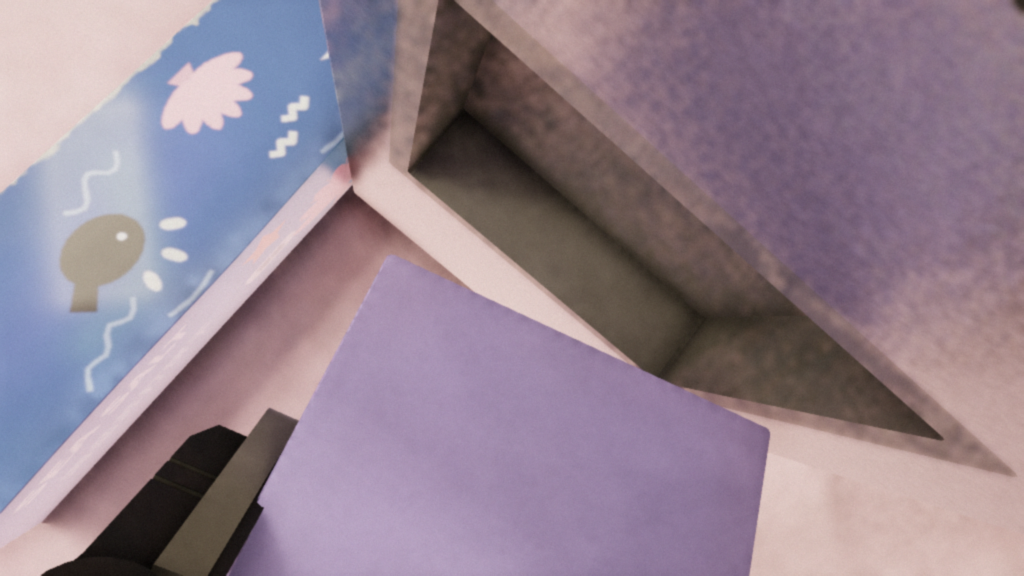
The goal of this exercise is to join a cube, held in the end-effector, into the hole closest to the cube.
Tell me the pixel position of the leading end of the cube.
(517, 387)

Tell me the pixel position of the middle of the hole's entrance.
(593, 265)

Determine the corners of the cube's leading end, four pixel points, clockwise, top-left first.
(390, 247), (773, 428), (587, 465), (343, 360)

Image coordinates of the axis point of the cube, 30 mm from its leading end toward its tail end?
(466, 536)

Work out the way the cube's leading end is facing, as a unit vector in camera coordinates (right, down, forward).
[0.31, -0.84, 0.44]

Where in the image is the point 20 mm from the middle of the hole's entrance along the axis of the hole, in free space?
(518, 362)

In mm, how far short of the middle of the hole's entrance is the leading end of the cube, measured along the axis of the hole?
21 mm

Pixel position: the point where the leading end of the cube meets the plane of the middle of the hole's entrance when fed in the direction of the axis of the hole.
(579, 306)

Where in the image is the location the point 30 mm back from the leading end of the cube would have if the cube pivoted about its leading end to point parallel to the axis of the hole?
(423, 509)

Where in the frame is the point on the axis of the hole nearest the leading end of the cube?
(513, 369)

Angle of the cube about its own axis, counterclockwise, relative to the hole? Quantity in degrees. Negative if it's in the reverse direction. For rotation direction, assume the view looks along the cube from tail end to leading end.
1

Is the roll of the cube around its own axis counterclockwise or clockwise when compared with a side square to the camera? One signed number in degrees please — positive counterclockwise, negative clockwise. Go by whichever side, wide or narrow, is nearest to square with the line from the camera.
-15

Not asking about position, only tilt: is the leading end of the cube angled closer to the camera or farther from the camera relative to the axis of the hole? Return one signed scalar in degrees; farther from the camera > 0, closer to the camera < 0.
15

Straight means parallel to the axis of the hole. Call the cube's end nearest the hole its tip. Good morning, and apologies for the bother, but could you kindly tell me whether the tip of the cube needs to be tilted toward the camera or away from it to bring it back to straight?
Toward

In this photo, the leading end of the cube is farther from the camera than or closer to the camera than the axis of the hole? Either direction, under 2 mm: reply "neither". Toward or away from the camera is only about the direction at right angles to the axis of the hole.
Farther

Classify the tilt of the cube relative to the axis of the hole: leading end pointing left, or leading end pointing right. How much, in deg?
Left, 18 degrees

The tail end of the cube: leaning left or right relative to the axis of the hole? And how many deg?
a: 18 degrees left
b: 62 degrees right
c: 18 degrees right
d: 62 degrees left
c
